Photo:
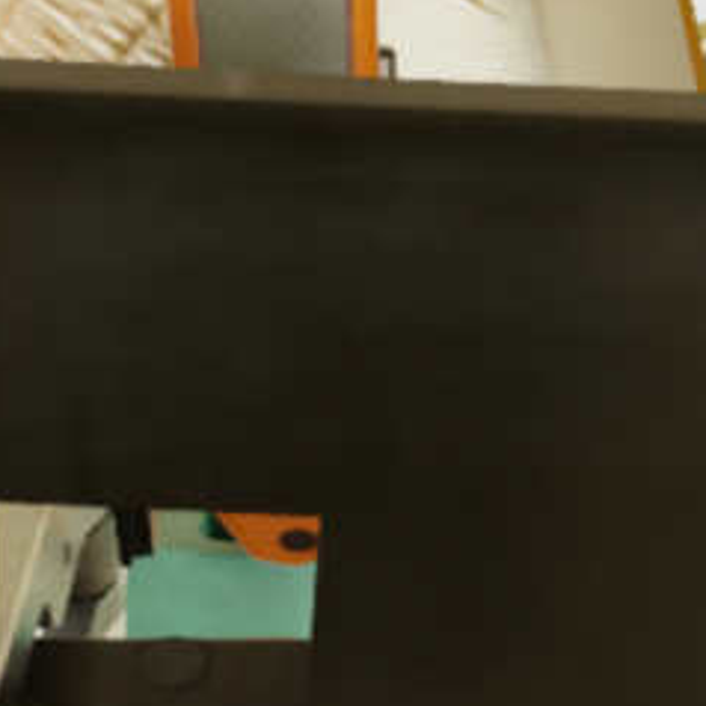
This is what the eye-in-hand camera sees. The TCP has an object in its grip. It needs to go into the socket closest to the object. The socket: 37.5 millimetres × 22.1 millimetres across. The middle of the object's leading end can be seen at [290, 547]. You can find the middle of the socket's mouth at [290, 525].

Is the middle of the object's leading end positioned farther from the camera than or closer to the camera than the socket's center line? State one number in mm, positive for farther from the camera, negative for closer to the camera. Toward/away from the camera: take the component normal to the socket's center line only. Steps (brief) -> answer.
Leading end at [290, 547], socket at [290, 525]
Gap along the axis ≈ 4.0 mm
Pushed straight in, it lands at [288, 566]
Its miss has a component of 41.0 px closer to the camera
Scale that way ≈ 2.1 px/mm
Offset = 41.0 / 2.1 = 19.5 mm
Final answer: -19.5

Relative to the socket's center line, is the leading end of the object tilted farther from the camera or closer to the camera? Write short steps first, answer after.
If it were straight, the object would be seen about 65° from end-on
It's seen about 54° from end-on
Its rear end leans 65 - 54 = 11° closer to the camera, so its leading end points farther from the camera
Final answer: farther

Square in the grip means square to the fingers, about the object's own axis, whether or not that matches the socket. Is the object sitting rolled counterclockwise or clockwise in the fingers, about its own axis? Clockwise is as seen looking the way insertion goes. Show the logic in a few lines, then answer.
Across its leading end, its midline runs from [260, 547] to [320, 548]
Square in the fingers, that would run from [260, 548] to [320, 546]
So it's rolled about 4° clockwise
Final answer: clockwise

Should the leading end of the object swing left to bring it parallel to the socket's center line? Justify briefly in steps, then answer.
Leading end at [290, 547]
50 mm back along its center line: [279, 305]
If it were straight, that would be at [309, 290]
The difference has a component of 27.5 px left
At about 5.81 px/mm, that's 27.5 / 5.81 = 4.7 mm
Its rear end leans asin(4.7 / 50) = 5° that way, so its leading end points right
Final answer: yes

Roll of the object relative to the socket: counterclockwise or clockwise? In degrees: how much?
counterclockwise, 1°
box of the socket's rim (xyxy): [199, 499, 379, 554]
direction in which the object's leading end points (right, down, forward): [0.06, 0.87, 0.50]
